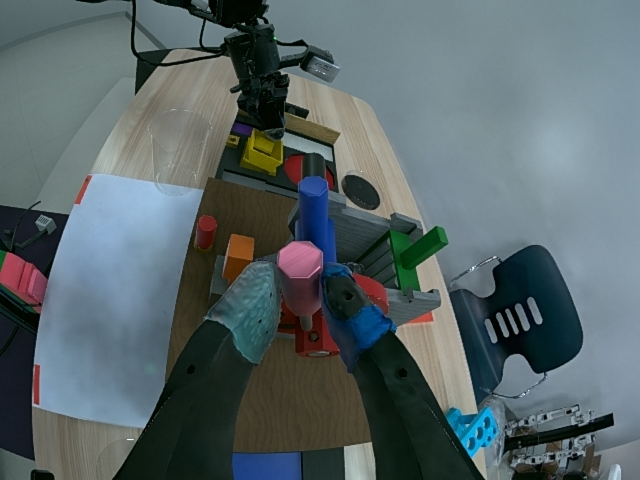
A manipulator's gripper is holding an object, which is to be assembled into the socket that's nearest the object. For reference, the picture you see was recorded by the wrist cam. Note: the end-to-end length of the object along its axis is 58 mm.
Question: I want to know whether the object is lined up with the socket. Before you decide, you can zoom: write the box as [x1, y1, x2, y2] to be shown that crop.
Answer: [240, 290, 340, 390]
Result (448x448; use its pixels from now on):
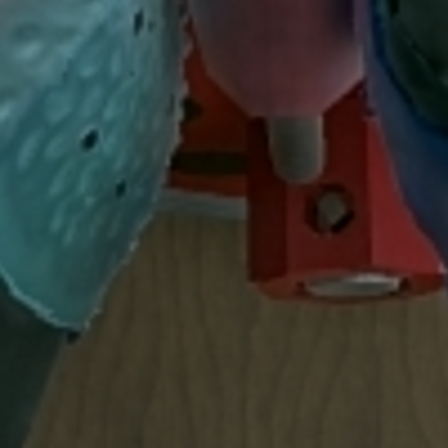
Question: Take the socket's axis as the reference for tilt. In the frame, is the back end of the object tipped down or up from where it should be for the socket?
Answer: up
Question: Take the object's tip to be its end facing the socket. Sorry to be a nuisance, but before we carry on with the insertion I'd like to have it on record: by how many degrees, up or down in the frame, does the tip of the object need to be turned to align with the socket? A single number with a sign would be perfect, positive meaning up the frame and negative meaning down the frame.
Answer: +2.4°
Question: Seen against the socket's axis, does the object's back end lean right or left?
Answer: Right
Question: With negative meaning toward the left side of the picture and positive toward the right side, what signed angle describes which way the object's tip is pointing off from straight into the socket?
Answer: -12.2°
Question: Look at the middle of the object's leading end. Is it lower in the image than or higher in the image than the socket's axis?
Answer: Higher
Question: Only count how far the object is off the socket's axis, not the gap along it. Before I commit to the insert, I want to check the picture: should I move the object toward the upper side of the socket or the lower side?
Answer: Move it toward the lower side in the picture.
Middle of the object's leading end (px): (299, 166)
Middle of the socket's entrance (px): (328, 208)
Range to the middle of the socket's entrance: 13.6 cm
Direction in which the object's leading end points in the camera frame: [-0.01, 0.59, 0.81]
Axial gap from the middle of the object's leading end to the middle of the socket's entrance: 12.2 mm
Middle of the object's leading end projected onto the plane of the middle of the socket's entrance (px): (326, 195)
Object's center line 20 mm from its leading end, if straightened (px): (241, 105)
